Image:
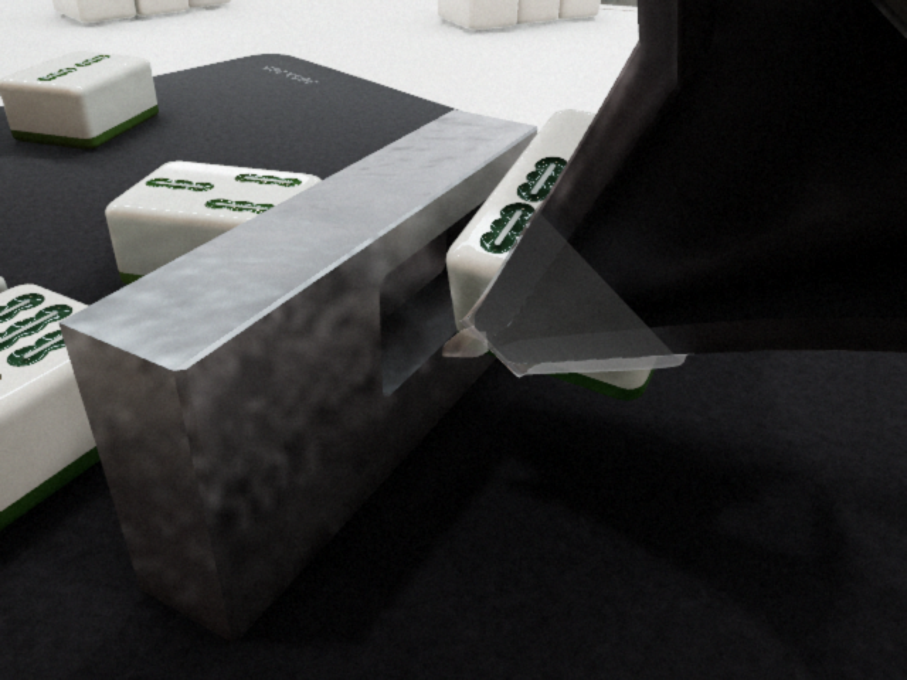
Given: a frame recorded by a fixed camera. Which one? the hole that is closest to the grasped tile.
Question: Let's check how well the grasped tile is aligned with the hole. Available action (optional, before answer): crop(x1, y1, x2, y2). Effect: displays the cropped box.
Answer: crop(210, 0, 730, 520)
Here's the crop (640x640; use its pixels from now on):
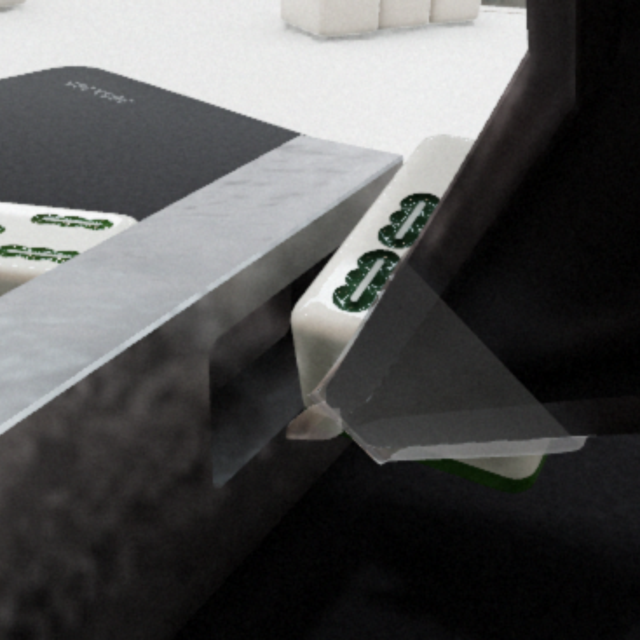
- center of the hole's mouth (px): (297, 348)
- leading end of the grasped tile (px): (364, 271)
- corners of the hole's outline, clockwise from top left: (207, 345), (371, 222), (362, 351), (213, 494)
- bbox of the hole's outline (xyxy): [207, 222, 371, 494]
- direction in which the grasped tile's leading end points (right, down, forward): [-0.87, -0.30, 0.39]
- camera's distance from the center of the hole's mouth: 14.2 cm
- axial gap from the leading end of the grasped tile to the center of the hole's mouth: 6 mm
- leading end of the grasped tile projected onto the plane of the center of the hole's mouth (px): (328, 262)
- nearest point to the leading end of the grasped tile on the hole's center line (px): (333, 359)
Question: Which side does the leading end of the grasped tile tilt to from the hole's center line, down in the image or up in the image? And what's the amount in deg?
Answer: up, 1°
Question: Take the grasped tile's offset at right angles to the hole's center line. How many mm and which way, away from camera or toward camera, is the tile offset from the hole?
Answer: 2 mm away from the camera.
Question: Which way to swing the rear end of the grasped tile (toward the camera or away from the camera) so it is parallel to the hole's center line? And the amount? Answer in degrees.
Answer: 0°
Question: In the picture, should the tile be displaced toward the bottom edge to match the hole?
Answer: Yes
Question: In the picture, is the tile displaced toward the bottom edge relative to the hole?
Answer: No
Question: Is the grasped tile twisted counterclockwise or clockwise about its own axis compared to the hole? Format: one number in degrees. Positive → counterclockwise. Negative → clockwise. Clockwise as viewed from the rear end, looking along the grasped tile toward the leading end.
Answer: 16
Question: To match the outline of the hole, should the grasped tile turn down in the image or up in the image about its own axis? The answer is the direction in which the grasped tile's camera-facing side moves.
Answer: up
